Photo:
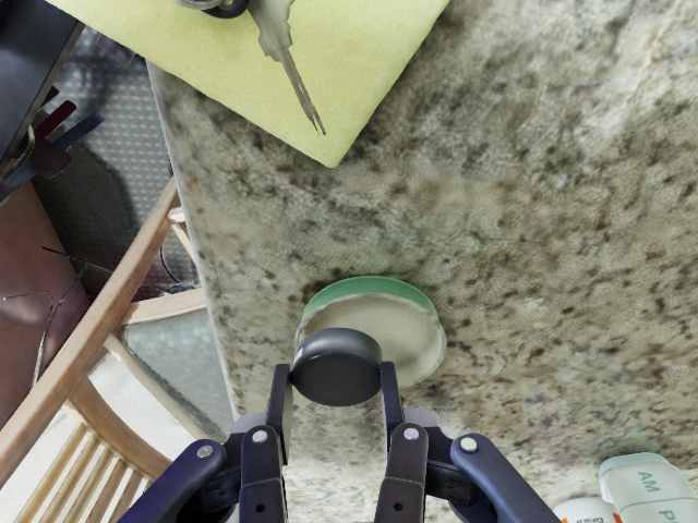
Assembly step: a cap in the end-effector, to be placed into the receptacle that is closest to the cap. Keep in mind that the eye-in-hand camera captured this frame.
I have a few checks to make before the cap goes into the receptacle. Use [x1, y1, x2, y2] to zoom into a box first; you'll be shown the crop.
[190, 100, 540, 450]
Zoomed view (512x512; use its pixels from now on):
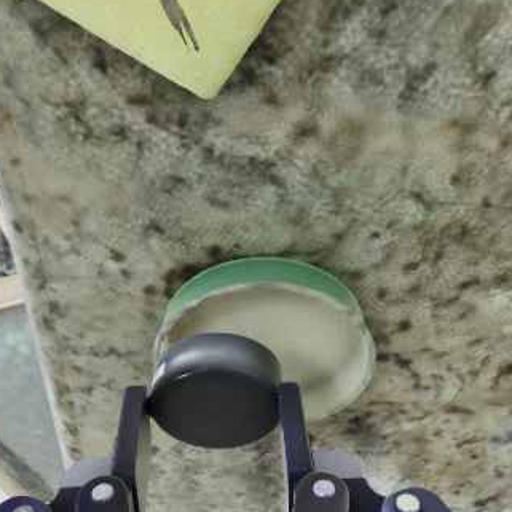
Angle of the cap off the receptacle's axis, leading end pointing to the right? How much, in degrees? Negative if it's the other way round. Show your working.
Leading end at (218, 375)
10 mm back along its center line: (217, 402)
If it were straight, that would be at (217, 402)
The difference has a component of 0.6 px to the right
At about 3.34 px/mm, that's 0.6 / 3.34 = 0.2 mm
Its rear end leans asin(0.2 / 10) = 1° that way, so its leading end points to the left
So: -1
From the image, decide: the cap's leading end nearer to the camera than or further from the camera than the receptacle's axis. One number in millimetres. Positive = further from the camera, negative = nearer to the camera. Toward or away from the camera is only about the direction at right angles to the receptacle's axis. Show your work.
Leading end at (218, 375), receptacle at (263, 365)
Gap along the axis ≈ 12.2 mm
Pushed straight in, it lands at (220, 345)
Its miss has a component of 19.1 px nearer to the camera
Scale that way ≈ 1.99 px/mm
Offset = 19.1 / 1.99 = 9.6 mm
So: -9.6
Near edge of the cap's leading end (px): (218, 331)
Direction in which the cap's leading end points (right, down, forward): [0.01, -0.63, 0.78]
